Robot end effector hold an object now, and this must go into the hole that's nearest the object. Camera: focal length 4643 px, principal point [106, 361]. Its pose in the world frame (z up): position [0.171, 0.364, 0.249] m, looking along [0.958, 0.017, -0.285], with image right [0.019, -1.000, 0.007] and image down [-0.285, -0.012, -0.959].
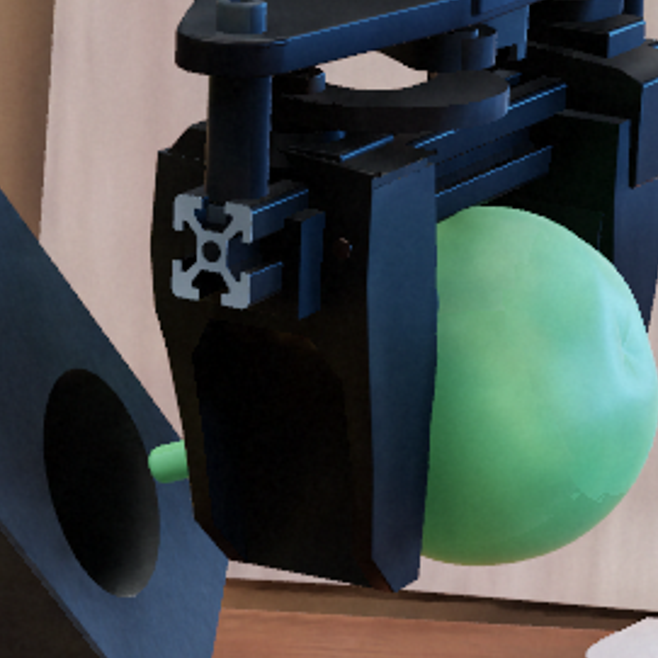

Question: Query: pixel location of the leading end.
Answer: [154, 466]
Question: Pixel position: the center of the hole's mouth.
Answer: [102, 482]
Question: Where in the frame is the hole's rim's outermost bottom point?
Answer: [132, 596]
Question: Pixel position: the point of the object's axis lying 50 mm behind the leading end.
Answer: [543, 370]
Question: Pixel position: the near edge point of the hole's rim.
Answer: [50, 496]
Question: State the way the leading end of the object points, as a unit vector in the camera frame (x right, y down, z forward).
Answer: [-0.87, 0.23, 0.44]
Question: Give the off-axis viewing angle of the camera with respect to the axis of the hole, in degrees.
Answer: 64°
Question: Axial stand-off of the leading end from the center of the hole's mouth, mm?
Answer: 4.1 mm
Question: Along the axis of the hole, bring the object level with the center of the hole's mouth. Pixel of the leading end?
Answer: [124, 474]
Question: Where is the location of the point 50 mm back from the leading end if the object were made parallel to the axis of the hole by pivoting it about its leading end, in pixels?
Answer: [542, 365]
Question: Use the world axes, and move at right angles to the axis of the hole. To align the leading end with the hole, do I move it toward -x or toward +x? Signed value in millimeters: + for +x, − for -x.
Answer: -5.5
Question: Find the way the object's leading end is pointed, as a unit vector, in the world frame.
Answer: [0.34, 0.87, -0.35]
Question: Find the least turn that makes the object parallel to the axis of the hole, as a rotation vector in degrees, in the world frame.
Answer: [-1, 0, 0]
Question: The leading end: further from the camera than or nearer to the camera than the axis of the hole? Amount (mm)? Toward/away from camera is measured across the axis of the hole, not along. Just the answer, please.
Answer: further, 6.1 mm
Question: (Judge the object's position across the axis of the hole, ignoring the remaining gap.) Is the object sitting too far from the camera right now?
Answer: Yes
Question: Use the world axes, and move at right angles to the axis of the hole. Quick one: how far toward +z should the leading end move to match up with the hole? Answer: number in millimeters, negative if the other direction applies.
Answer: 0.8
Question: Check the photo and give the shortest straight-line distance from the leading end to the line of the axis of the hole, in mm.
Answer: 6.1 mm
